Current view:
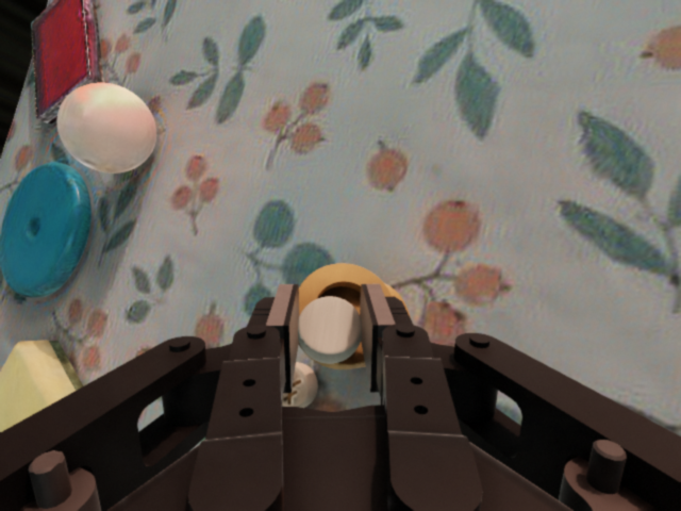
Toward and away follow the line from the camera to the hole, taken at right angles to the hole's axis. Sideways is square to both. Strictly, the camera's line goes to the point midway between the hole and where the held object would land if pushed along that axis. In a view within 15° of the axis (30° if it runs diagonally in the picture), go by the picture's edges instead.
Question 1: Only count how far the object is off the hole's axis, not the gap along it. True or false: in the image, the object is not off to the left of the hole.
False

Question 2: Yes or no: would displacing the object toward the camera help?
No

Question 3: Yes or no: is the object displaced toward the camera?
Yes

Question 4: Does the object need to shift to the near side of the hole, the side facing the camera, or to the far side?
far

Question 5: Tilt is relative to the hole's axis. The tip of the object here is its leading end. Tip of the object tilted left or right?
Right

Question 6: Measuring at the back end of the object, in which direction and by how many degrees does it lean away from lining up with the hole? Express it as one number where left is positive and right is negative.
+11°

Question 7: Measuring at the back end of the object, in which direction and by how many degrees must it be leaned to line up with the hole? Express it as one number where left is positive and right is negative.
-11°
